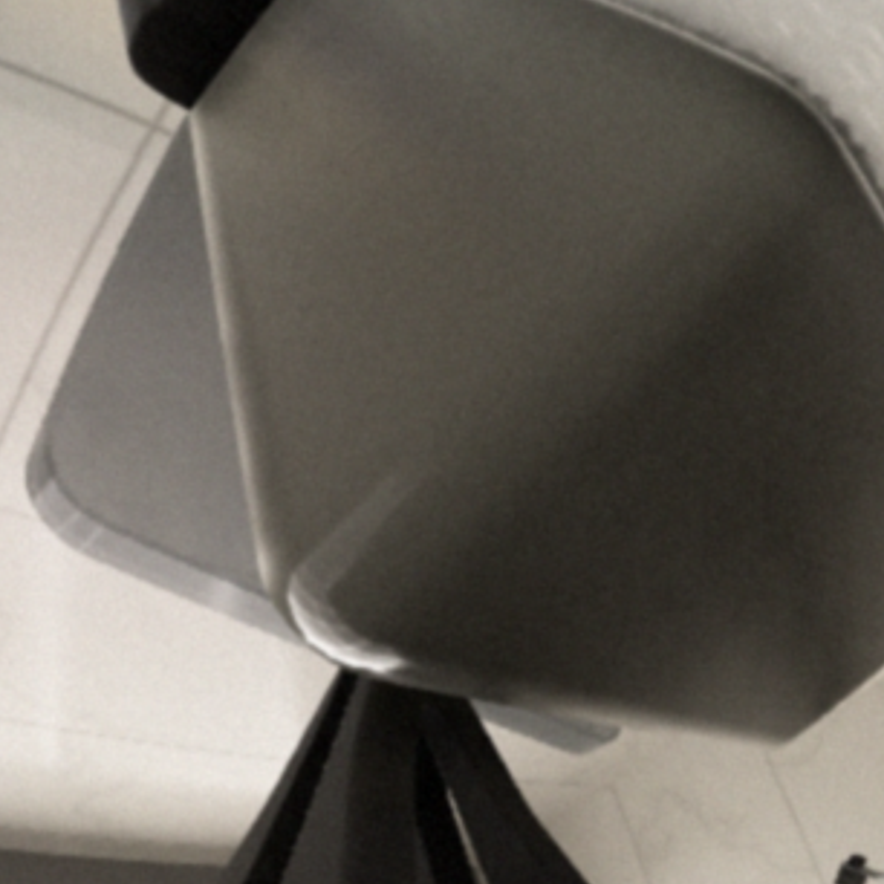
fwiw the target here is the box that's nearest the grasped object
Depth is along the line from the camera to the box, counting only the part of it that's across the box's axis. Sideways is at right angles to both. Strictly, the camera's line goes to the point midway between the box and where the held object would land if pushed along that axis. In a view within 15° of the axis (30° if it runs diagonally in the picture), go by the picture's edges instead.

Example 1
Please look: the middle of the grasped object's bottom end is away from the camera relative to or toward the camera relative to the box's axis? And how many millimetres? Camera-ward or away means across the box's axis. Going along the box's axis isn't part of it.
Can't tell exactly from this view: somewhere between 13.0 mm away and 23.0 mm away. A closer look or another angle would help.
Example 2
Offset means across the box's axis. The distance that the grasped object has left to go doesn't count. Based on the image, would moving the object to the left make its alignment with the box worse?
Yes
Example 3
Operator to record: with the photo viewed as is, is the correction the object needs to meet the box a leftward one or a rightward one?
Rightward
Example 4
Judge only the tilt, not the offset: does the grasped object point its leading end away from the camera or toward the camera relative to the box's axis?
toward
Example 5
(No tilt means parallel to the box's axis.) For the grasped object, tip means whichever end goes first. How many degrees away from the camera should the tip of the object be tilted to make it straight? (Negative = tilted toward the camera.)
2.6°
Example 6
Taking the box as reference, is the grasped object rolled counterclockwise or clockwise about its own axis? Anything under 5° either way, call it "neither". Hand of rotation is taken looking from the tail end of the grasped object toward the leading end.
counterclockwise
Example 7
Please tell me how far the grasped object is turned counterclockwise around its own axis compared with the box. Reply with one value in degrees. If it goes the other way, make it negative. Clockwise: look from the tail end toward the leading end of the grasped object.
8.5
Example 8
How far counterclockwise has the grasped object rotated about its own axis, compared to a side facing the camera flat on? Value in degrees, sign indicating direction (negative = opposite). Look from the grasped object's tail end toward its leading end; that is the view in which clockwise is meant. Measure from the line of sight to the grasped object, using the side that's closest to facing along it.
-24.3
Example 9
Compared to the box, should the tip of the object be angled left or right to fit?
Left.
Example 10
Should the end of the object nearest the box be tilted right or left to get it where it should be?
left
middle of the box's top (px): [462, 363]
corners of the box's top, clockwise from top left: [186, 103], [510, 289], [792, 758], [271, 660]
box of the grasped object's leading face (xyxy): [19, 102, 632, 755]
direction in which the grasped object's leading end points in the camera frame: [0.60, -0.53, -0.60]
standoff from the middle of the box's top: 17.9 mm
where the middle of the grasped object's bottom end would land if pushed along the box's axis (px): [412, 295]
